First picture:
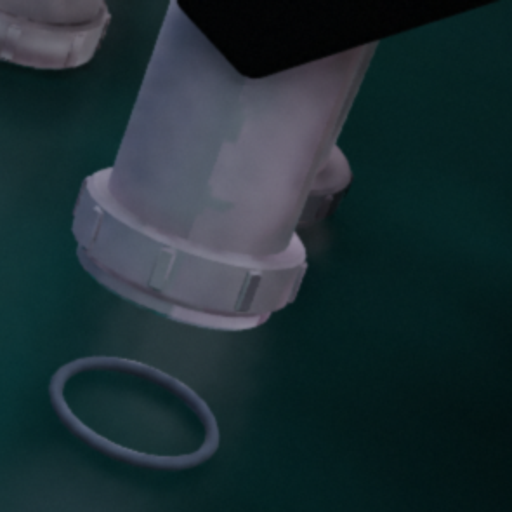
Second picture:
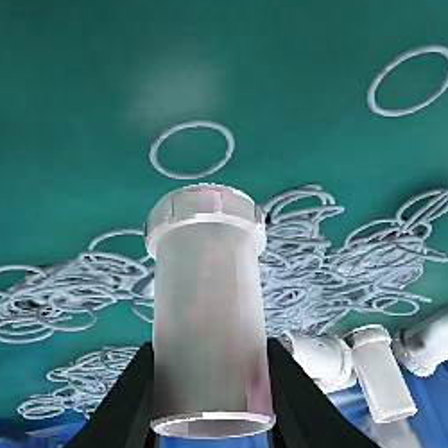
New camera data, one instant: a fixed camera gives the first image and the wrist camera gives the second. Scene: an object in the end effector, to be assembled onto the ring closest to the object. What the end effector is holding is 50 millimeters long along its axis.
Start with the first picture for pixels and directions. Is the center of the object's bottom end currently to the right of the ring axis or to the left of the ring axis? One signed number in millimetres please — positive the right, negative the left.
-2

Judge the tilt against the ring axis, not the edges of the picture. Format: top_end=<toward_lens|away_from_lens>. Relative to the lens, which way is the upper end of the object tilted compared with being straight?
top_end=away_from_lens

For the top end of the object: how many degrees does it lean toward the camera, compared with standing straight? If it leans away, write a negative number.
-9.1°
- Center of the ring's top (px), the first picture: (136, 407)
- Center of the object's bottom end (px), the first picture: (171, 285)
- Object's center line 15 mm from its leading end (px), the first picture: (209, 181)
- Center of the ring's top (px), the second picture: (192, 153)
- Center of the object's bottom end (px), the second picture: (204, 212)
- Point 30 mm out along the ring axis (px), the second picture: (214, 244)
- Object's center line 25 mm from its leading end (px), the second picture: (208, 304)
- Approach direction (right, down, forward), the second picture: [-0.18, -0.78, 0.60]
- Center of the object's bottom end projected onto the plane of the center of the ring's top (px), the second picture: (191, 157)
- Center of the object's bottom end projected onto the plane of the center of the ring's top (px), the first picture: (124, 401)
